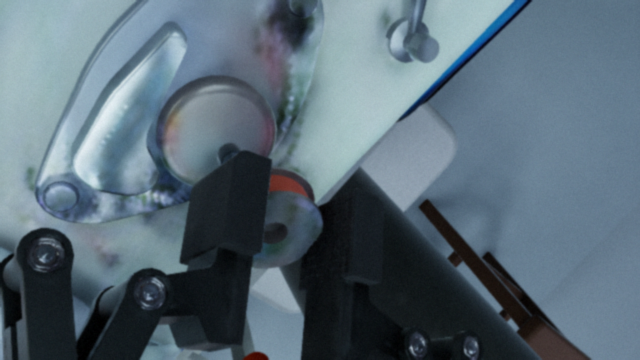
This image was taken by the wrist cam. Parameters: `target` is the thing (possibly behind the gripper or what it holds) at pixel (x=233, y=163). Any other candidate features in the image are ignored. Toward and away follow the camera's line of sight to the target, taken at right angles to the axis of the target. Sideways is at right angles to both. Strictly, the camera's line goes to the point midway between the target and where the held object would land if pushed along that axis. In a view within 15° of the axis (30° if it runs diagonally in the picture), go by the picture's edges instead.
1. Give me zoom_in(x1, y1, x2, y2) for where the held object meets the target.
zoom_in(160, 90, 320, 250)
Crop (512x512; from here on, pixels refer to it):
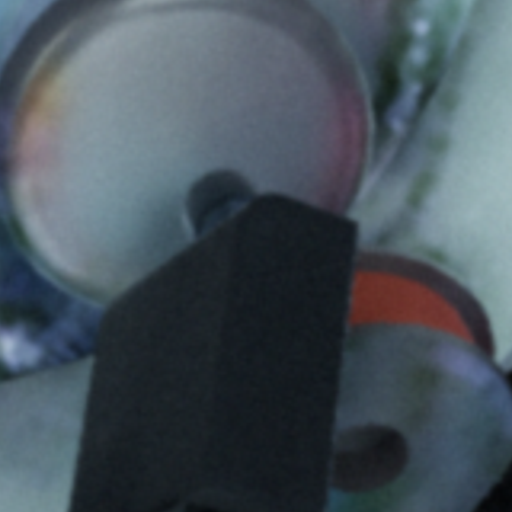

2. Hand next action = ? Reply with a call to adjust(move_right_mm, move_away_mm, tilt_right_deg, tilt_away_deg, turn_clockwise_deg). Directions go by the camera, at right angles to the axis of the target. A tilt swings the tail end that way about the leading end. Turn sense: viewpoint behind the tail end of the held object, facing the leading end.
adjust(-1.6, -9.9, 11, -8, 0)
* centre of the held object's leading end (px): (337, 367)
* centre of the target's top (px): (235, 234)
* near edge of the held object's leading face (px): (273, 258)
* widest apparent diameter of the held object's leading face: 316 px
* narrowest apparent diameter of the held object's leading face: 231 px
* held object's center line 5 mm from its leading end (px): (349, 417)
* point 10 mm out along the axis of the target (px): (272, 302)
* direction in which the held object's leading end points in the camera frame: [-0.22, -0.63, 0.75]
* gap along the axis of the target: 5.2 mm
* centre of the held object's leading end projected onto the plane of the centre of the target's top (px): (317, 331)
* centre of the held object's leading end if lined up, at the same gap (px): (254, 268)
